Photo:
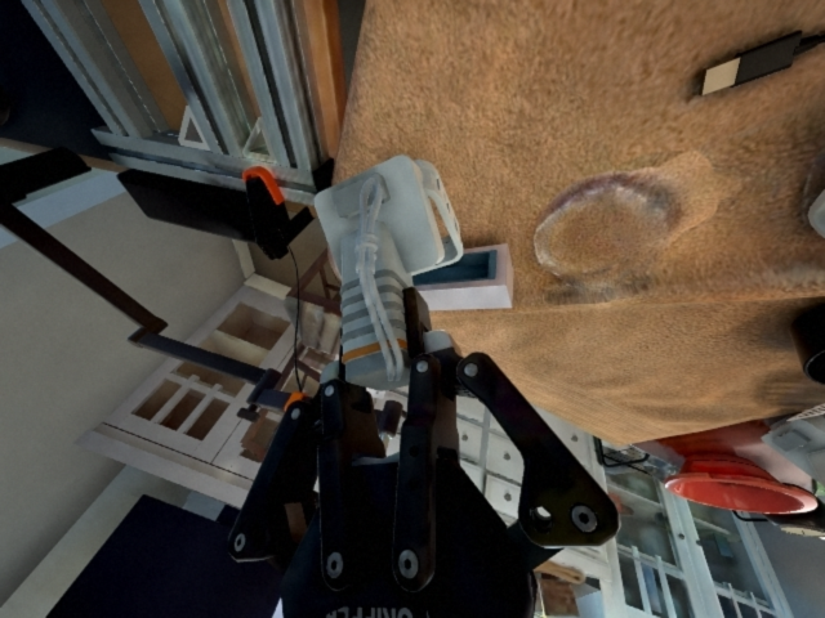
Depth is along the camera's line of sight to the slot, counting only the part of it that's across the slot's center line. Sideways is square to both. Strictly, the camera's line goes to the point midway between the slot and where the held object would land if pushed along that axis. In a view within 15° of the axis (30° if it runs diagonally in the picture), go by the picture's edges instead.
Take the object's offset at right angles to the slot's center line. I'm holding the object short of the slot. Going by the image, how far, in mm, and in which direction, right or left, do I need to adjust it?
14.6 mm, right
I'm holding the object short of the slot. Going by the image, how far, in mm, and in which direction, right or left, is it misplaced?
14.6 mm, left
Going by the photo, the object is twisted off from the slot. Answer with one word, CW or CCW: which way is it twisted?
CCW
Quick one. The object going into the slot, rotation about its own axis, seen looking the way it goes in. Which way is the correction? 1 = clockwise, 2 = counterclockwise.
1
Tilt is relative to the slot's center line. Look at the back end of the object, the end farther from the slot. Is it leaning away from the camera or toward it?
Toward it
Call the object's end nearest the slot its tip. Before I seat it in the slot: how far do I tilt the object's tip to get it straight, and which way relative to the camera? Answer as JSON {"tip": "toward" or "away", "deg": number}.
{"tip": "toward", "deg": 5}
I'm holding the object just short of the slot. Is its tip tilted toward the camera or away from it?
Away from the camera.
